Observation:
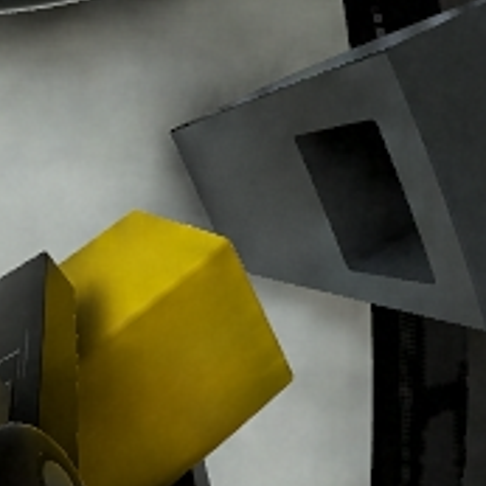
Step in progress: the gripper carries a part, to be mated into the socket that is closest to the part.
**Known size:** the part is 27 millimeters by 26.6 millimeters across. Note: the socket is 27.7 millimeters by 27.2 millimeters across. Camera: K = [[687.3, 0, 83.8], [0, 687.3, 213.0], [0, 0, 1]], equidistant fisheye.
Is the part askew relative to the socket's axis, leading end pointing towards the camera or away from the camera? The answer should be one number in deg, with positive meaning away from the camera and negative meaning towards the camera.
5

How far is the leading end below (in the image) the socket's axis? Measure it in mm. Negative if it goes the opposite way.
1

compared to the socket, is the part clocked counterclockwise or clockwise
clockwise

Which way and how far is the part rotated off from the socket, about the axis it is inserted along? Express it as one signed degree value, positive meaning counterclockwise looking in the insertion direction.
-14°
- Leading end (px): (214, 289)
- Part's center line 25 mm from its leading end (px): (84, 391)
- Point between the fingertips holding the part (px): (64, 394)
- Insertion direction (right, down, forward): [0.89, -0.43, 0.13]
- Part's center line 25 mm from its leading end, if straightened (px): (67, 365)
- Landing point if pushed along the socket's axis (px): (362, 206)
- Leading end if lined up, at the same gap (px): (212, 286)
